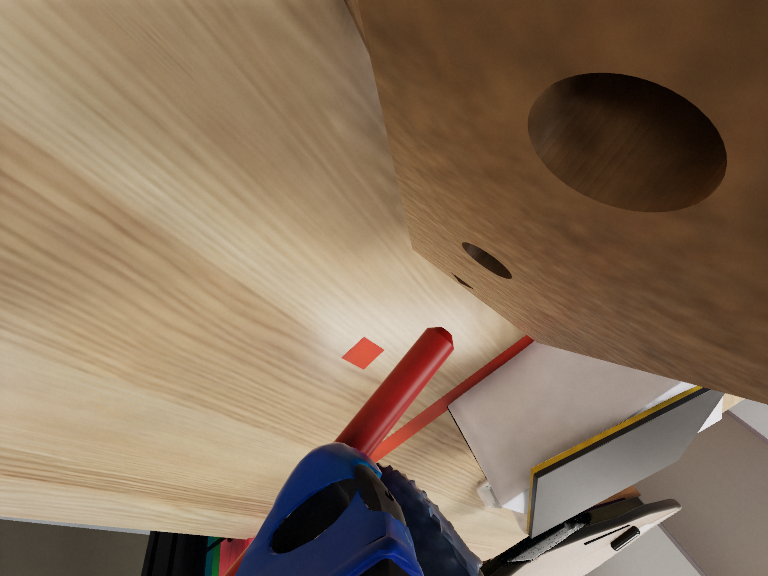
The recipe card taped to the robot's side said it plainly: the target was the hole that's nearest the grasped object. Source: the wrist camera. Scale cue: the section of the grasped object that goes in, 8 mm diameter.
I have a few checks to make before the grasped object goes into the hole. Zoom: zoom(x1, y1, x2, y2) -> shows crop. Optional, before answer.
zoom(330, 180, 580, 430)
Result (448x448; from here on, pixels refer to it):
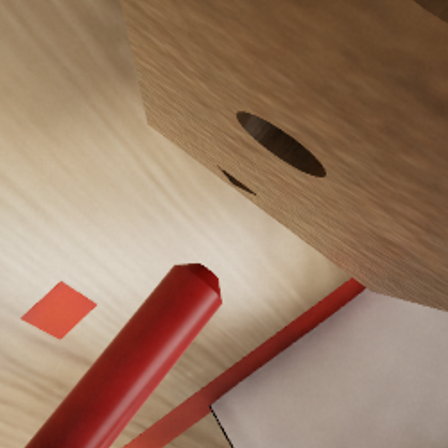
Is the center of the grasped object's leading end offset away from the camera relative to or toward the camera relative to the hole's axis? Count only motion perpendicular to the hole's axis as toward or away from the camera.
away
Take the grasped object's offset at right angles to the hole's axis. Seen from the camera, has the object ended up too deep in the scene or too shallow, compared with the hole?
Too deep
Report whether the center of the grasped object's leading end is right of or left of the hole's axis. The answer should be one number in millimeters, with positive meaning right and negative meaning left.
2.7
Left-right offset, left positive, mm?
-2.7 mm
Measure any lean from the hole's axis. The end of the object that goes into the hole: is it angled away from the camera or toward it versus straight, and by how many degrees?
Away from the camera, 14°
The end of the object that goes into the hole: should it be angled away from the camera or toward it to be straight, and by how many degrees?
Toward the camera, 14°
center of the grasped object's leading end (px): (207, 272)
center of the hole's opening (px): (279, 144)
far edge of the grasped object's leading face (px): (203, 275)
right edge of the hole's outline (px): (325, 176)
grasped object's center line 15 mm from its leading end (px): (135, 361)
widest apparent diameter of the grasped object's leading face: 51 px
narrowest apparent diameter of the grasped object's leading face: 11 px
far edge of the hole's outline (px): (273, 154)
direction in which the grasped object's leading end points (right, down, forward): [0.65, -0.73, 0.21]
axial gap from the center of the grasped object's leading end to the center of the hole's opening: 17.9 mm
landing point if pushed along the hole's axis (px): (291, 165)
